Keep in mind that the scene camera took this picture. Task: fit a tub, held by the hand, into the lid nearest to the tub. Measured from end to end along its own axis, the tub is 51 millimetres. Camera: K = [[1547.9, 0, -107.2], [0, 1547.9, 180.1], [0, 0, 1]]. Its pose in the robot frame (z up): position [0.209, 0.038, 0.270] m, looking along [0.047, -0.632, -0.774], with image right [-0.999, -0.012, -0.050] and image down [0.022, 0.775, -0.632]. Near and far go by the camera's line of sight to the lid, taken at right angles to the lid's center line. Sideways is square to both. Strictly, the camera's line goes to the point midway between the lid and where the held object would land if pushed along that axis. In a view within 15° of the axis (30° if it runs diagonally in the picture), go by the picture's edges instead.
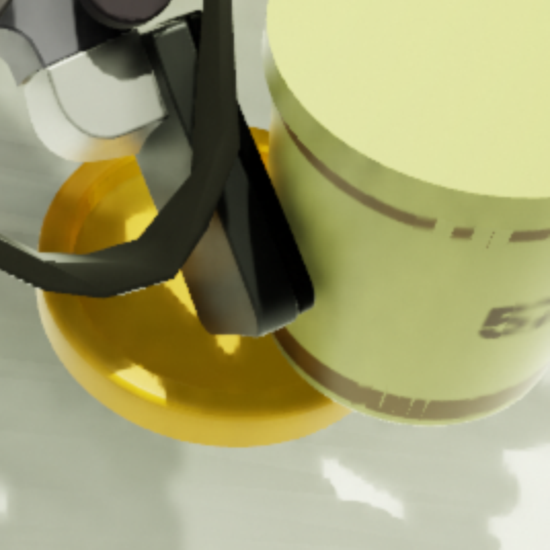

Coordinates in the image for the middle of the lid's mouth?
[223, 257]
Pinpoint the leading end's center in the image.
[404, 309]
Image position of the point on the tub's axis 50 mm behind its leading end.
[486, 34]
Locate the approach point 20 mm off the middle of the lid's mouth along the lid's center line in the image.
[241, 163]
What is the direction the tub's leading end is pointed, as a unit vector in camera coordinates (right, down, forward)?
[0.07, 0.65, 0.76]
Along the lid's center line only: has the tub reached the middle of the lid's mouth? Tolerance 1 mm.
yes
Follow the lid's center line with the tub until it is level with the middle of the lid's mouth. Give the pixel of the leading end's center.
[403, 312]
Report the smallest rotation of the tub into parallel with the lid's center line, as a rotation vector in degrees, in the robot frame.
[-1, -1, 0]
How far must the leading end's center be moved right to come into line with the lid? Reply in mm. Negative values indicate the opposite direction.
-24.3
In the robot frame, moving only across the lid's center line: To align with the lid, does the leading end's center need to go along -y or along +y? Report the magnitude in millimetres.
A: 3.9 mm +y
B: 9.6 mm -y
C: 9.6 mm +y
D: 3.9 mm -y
B
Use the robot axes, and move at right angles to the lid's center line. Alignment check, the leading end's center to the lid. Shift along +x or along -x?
+x
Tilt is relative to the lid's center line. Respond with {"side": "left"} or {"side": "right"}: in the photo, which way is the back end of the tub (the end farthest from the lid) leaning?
{"side": "left"}
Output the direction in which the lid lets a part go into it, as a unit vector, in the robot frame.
[0.00, 0.00, -1.00]
